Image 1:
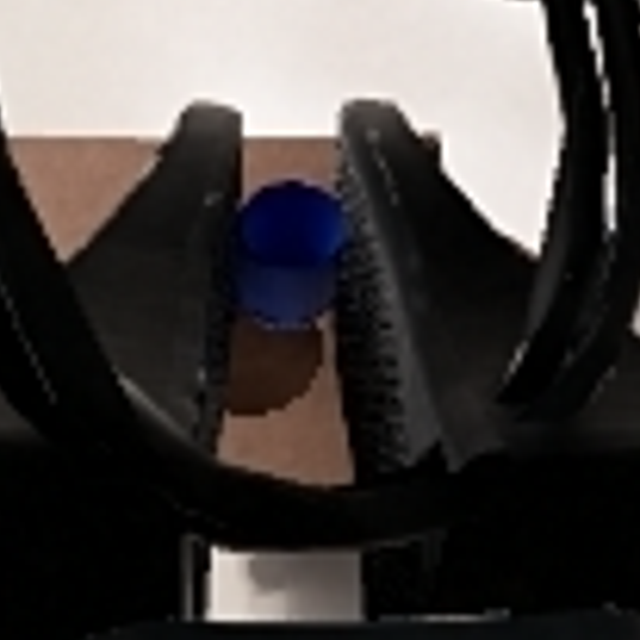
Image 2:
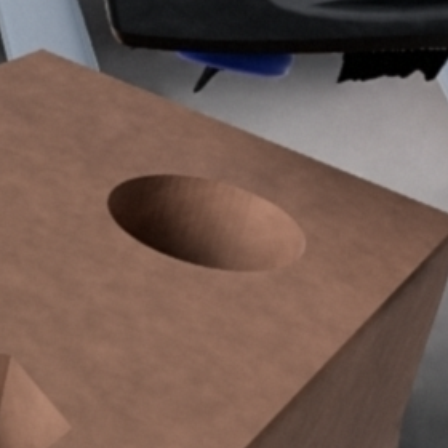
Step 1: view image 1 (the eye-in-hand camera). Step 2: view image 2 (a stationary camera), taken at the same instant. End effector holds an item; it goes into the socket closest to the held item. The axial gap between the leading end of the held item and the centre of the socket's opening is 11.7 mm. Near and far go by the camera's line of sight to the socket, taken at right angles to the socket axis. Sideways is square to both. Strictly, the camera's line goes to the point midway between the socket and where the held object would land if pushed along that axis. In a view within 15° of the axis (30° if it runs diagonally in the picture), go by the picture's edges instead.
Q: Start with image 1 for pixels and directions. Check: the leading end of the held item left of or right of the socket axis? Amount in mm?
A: right, 7.1 mm
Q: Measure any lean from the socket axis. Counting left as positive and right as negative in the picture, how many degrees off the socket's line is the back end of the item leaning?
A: -15°
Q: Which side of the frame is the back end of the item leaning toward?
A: Right
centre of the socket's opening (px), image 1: [253, 350]
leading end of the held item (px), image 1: [285, 292]
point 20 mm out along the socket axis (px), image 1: [215, 298]
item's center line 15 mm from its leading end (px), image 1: [292, 231]
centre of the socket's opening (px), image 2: [207, 220]
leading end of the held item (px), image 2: [229, 66]
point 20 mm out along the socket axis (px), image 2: [262, 4]
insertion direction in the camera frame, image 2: [-0.25, 0.90, 0.36]
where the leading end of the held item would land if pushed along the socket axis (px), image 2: [199, 185]
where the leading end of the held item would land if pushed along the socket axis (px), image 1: [303, 323]
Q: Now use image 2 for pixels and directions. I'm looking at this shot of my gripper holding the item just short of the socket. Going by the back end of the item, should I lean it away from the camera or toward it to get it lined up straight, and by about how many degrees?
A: Toward the camera, 14°
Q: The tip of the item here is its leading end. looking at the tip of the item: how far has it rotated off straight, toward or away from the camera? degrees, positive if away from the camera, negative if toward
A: -14°
